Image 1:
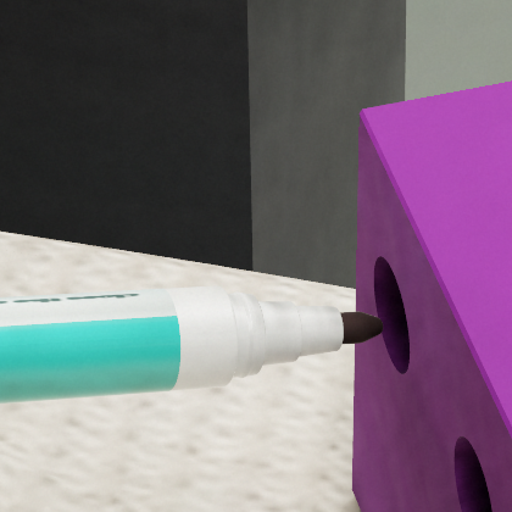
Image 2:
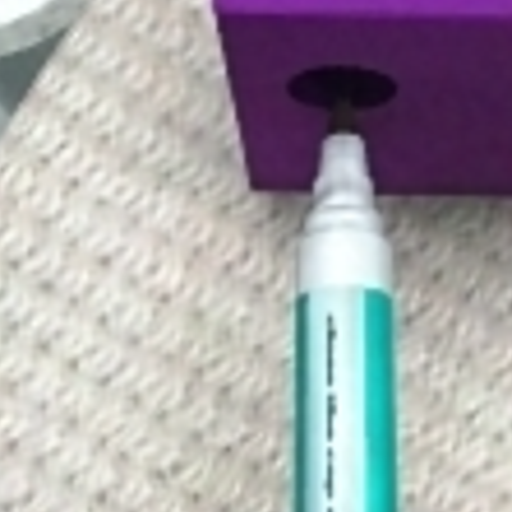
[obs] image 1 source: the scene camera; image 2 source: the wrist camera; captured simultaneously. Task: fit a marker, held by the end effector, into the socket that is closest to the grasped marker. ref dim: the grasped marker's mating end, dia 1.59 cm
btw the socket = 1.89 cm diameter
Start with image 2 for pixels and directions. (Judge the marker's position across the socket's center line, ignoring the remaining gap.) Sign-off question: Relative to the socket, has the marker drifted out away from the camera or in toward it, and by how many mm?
Out away from the camera, 1.7 mm
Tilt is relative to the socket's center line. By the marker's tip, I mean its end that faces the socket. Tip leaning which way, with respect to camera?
Away from the camera.
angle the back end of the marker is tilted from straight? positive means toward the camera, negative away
+11°
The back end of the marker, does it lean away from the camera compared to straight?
No
